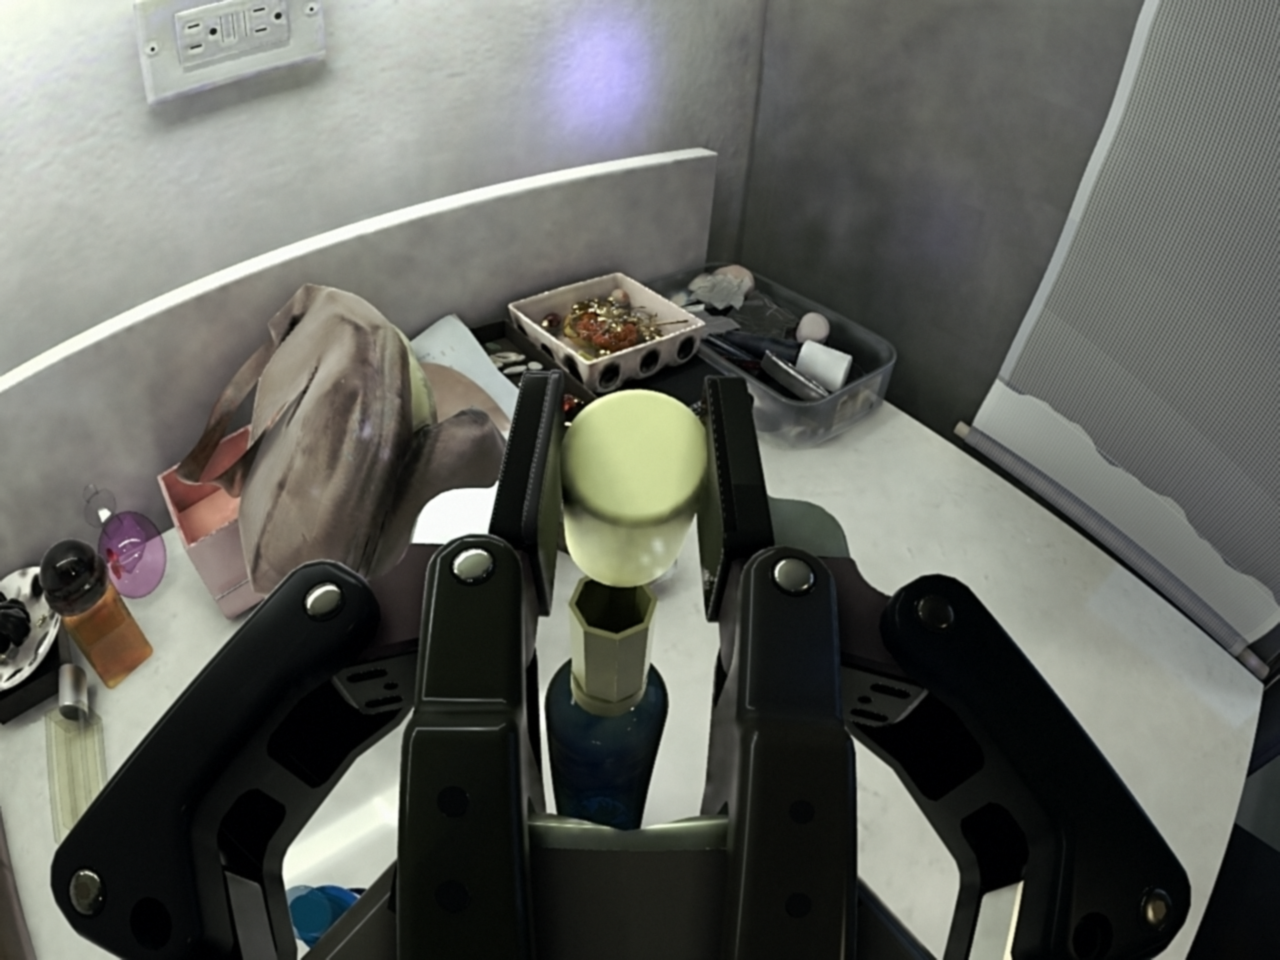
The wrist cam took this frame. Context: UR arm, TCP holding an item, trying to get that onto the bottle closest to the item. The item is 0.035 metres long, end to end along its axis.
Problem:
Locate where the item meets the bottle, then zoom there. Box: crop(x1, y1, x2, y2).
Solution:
crop(420, 290, 830, 700)
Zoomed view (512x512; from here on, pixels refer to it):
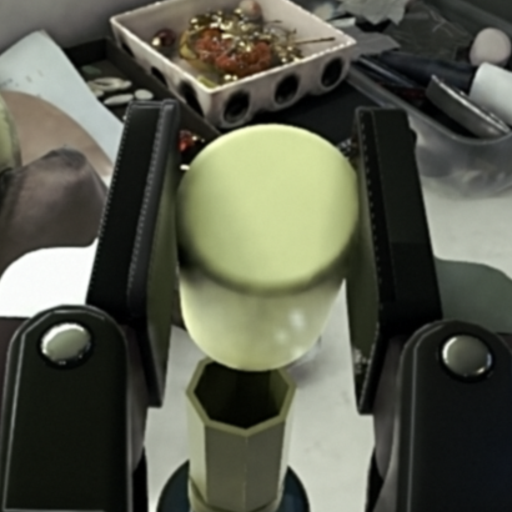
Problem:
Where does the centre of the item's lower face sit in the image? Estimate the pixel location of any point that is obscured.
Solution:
(256, 301)
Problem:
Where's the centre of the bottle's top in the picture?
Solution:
(241, 389)
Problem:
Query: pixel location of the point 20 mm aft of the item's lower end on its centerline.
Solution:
(260, 252)
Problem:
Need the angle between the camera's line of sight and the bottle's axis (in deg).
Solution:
35.9
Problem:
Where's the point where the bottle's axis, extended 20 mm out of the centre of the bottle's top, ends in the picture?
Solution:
(244, 319)
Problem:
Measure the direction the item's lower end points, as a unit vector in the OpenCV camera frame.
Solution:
[-0.05, 0.42, 0.90]
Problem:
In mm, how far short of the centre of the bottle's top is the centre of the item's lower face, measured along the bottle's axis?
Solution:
22.3 mm
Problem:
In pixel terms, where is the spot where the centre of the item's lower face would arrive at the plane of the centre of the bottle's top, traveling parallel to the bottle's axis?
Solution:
(252, 381)
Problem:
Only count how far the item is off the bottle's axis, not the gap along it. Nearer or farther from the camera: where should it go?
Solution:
nearer
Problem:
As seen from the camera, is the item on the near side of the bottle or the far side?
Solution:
far
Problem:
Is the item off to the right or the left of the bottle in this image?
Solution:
The right
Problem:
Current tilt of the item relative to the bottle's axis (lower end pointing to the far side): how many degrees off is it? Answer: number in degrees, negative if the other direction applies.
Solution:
21.6
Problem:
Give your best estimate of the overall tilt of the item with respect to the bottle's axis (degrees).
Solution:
21.6
